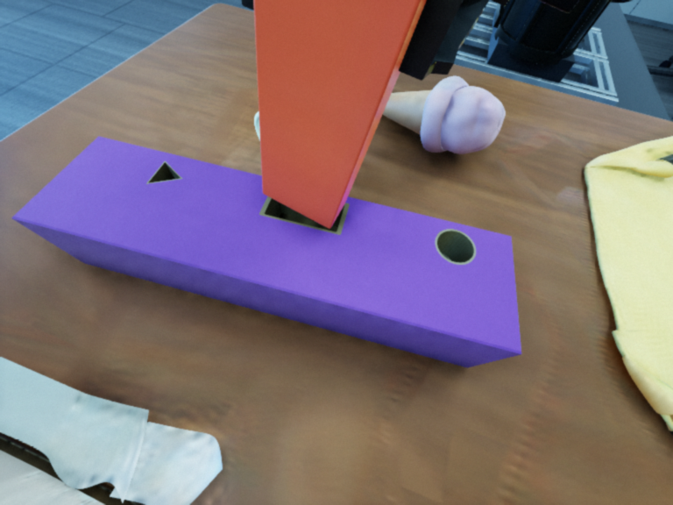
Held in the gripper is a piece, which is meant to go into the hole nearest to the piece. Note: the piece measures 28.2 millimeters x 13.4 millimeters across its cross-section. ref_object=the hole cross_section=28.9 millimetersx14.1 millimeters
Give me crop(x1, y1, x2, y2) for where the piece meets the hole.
crop(170, 20, 490, 340)
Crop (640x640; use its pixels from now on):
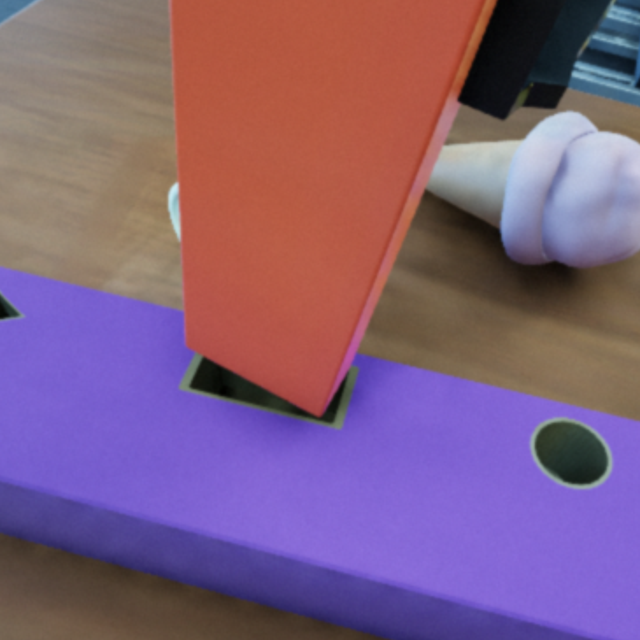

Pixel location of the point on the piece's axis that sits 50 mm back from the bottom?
x=319, y=86

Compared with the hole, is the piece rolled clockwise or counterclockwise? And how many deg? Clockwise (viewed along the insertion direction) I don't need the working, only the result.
Clockwise, 11°

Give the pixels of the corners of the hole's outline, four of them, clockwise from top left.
x=213, y=334, x=350, y=368, x=333, y=424, x=187, y=387

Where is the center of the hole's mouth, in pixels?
x=271, y=377

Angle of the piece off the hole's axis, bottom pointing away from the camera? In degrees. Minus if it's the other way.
5

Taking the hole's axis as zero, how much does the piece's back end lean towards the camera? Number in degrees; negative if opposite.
5

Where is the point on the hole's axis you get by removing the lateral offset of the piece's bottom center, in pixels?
x=270, y=359

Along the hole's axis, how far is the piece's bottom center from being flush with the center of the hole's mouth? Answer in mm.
5 mm

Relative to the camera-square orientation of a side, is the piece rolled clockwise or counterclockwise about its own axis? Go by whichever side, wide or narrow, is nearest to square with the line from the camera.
Clockwise

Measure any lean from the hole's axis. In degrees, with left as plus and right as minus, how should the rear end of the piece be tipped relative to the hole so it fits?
+8°

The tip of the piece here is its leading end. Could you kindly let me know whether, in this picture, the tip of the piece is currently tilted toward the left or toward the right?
The tip is tilted toward the left.

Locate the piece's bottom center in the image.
x=269, y=358
